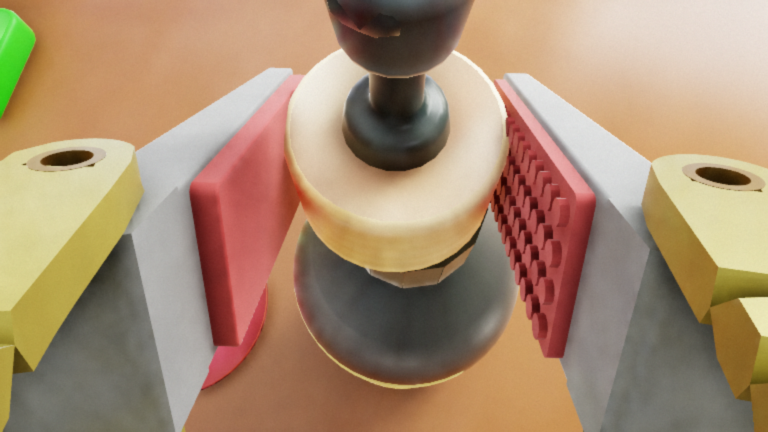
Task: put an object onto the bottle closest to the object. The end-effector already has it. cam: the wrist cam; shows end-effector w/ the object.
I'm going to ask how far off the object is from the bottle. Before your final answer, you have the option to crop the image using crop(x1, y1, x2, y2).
crop(230, 0, 600, 370)
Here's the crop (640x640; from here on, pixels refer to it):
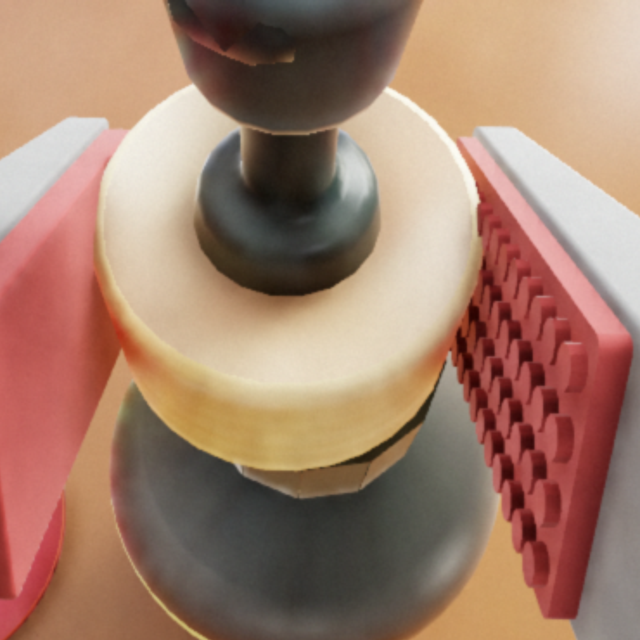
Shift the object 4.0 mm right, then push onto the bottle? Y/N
No. Tilt the object's tail end 5° to the near side, pivoting on its lower end. Then make that move, and push it straight on.
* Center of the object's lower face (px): [284, 319]
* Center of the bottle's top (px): [317, 345]
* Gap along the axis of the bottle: 8.4 mm
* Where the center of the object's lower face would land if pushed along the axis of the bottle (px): [284, 344]
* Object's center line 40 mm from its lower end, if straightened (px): [288, 120]
